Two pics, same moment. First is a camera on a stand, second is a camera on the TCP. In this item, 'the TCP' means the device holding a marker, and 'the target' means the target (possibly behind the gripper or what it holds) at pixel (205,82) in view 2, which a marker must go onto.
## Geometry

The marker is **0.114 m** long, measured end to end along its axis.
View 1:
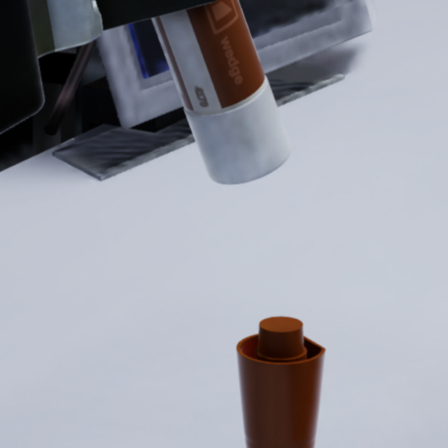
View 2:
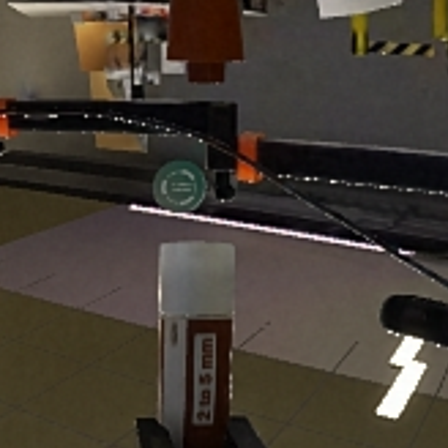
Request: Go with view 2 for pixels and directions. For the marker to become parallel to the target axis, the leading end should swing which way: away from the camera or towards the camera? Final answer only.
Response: Towards

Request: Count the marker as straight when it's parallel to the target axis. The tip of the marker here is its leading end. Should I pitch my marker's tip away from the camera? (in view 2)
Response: No.

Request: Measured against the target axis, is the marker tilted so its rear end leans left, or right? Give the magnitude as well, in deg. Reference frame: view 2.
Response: 0 degrees

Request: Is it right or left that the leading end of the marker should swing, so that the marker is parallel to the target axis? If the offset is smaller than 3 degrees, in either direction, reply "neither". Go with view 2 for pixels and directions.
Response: neither

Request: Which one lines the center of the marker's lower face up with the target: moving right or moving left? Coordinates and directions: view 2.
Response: Right

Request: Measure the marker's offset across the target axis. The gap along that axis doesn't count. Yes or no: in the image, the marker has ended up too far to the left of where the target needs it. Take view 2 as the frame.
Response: Yes

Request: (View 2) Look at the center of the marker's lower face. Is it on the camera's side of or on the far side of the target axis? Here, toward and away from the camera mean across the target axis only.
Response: Camera's side

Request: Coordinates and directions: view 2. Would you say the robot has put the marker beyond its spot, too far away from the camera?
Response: No
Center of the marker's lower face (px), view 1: [249, 161]
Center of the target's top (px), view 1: [281, 324]
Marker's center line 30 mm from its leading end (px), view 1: [204, 34]
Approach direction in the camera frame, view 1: [0.01, 0.95, 0.30]
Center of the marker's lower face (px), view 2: [197, 244]
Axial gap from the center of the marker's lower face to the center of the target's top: 37.6 mm
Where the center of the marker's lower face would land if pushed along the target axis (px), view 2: [197, 84]
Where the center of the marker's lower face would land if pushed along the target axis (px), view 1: [249, 334]
